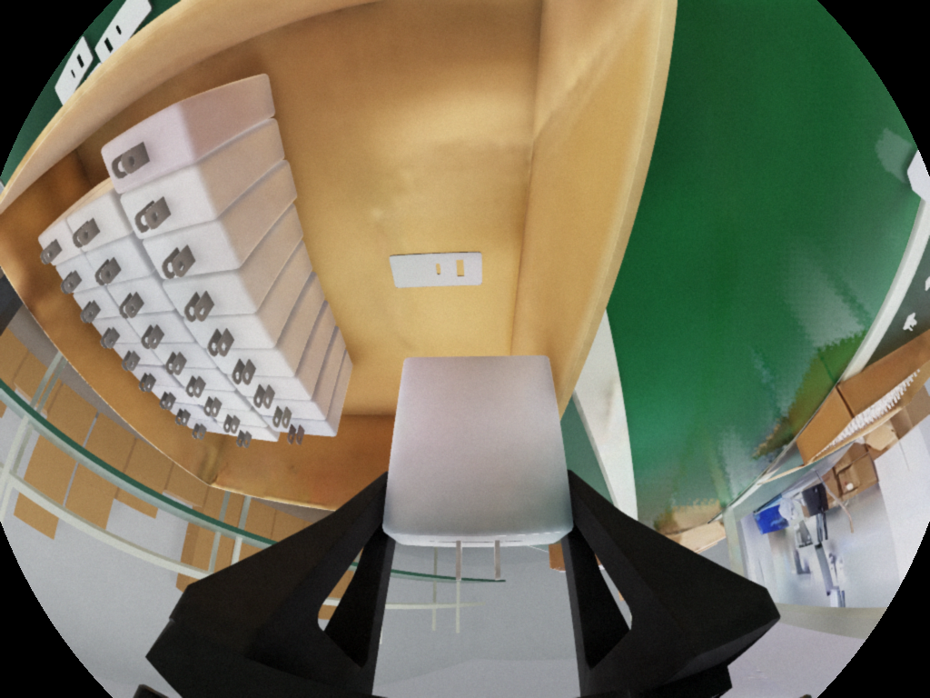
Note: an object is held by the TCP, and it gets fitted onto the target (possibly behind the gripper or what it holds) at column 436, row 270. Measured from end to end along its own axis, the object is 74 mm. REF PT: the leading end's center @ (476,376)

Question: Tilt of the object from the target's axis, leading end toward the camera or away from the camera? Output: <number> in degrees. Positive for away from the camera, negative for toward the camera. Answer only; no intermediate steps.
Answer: 0.4

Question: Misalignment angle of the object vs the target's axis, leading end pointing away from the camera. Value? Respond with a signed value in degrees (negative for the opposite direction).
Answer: 0.4

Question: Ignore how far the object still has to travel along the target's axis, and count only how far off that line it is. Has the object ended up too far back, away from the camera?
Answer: No

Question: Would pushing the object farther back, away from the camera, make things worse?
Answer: No
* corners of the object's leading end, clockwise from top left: (402,356), (550,354), (540,393), (413,395)
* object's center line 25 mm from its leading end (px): (477,435)
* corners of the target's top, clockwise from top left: (388,255), (482,251), (482,285), (395,288)
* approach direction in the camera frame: [0.01, -0.76, 0.65]
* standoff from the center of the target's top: 77 mm
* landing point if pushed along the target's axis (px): (474,260)
